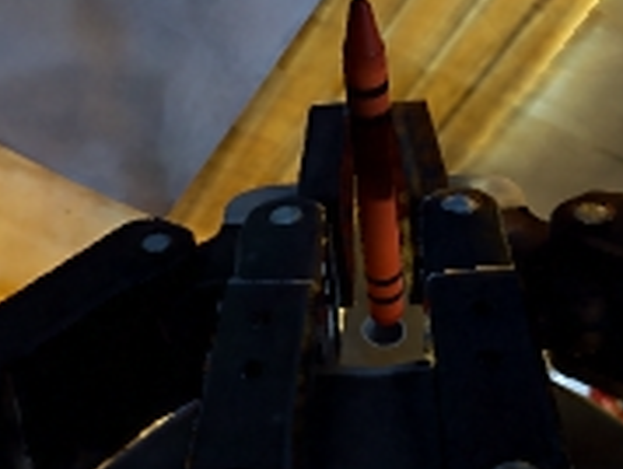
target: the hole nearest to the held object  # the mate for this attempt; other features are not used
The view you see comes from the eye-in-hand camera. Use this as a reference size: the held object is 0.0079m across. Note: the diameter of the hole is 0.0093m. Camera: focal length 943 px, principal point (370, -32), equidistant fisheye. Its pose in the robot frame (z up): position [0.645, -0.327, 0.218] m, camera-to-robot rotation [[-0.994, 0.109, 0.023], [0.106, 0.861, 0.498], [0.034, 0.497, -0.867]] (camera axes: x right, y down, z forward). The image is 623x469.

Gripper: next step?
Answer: Tilt the held object's tail end 8° right and 3° away from the camera, pivoting on its leading end. Shift the held object 2 mm away from the camera. Then slide it straight in.
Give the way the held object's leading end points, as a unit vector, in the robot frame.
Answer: [0.04, 1.00, -0.03]
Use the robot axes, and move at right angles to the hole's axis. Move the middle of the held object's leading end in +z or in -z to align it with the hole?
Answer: -z
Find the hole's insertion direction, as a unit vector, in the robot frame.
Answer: [0.19, 0.98, 0.00]
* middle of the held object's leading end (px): (386, 312)
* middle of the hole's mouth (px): (383, 330)
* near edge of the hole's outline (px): (381, 345)
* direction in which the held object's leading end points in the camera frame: [0.06, 0.85, 0.52]
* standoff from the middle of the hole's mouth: 9 mm
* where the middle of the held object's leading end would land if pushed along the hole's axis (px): (382, 336)
